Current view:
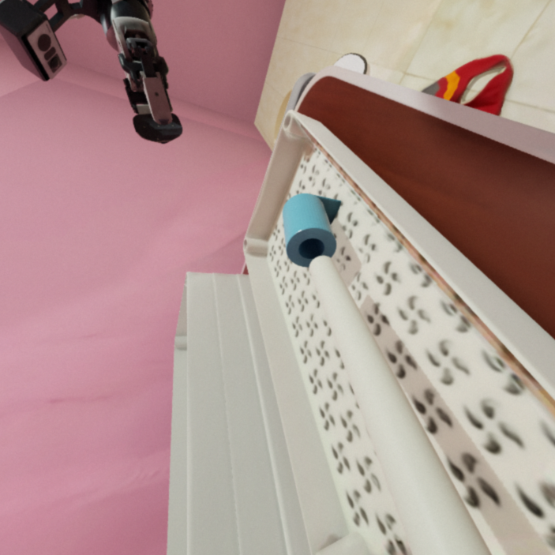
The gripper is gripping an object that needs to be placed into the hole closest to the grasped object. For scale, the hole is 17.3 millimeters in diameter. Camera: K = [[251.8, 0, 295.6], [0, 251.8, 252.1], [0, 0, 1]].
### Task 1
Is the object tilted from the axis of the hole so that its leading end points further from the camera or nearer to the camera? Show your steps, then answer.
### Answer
Leading end at [321, 266]
50 mm back along its center line: [349, 327]
If it were straight, that would be at [340, 341]
The difference has a component of 9.4 px nearer to the camera
At about 1.21 px/mm, that's 9.4 / 1.21 = 7.8 mm
Its back end leans asin(7.8 / 50) = 9° that way, so its leading end points further from the camera
Final answer: Further
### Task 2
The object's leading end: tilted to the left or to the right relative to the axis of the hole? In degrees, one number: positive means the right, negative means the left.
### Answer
-6
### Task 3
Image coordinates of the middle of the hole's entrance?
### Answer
[311, 248]
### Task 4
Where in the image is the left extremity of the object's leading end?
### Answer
[309, 270]
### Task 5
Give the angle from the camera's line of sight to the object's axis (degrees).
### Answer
36 deg
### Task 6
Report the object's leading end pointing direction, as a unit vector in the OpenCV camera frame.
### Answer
[-0.15, -0.49, 0.86]
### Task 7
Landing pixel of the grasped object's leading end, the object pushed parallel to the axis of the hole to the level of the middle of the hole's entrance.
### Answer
[317, 248]
